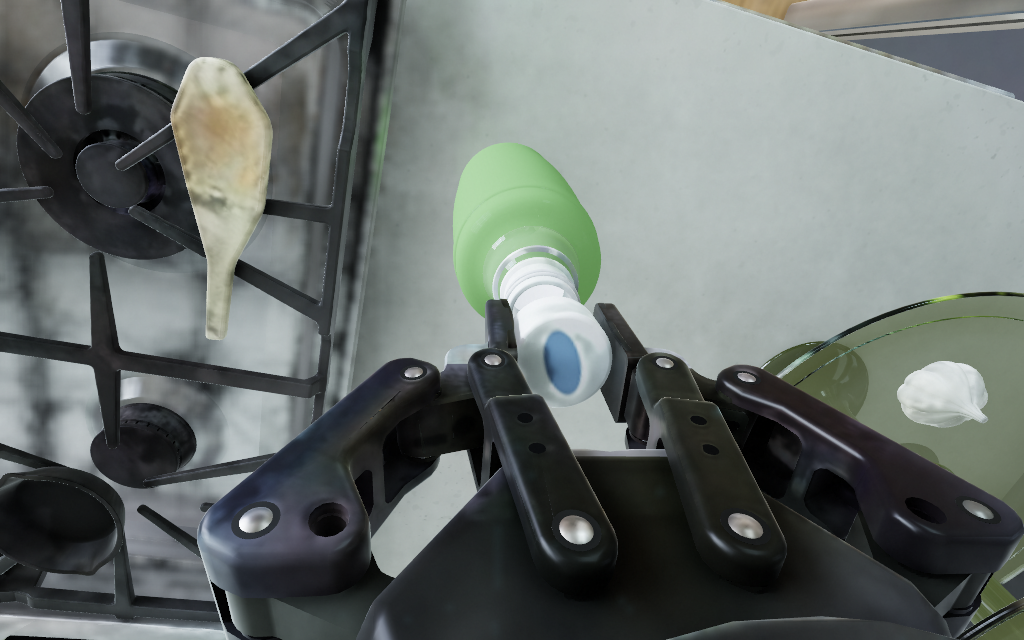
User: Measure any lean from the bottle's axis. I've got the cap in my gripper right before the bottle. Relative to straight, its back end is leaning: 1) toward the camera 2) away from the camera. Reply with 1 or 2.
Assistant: 1
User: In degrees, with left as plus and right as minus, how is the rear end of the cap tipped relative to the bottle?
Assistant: -3°
